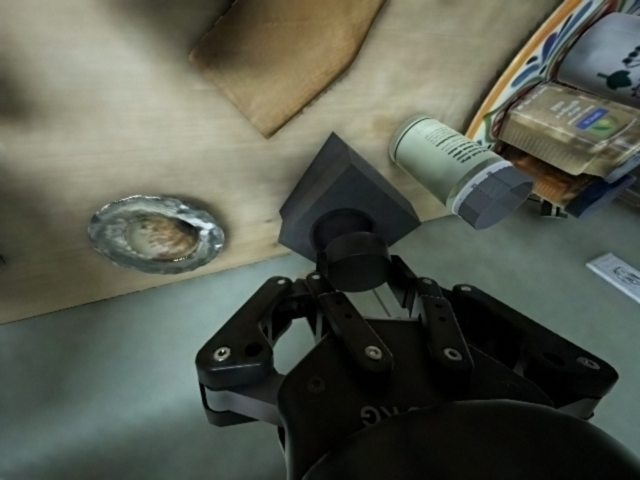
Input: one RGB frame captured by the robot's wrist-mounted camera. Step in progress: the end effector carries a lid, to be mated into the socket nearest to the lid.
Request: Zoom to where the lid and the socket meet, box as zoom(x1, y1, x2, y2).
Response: zoom(300, 160, 430, 290)
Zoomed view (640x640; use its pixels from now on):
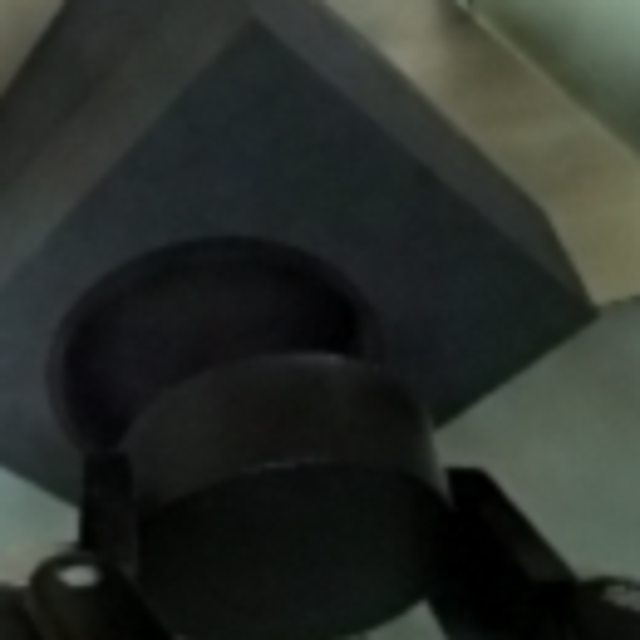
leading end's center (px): (270, 463)
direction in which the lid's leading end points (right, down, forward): [-0.03, -0.73, 0.68]
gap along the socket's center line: 18.3 mm
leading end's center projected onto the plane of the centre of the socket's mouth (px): (260, 385)
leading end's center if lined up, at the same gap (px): (220, 455)

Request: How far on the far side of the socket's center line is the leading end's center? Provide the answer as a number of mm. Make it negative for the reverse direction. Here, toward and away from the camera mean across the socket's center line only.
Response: 3.0

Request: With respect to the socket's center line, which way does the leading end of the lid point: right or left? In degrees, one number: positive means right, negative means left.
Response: -2

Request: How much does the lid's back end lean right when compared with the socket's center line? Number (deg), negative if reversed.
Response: 2
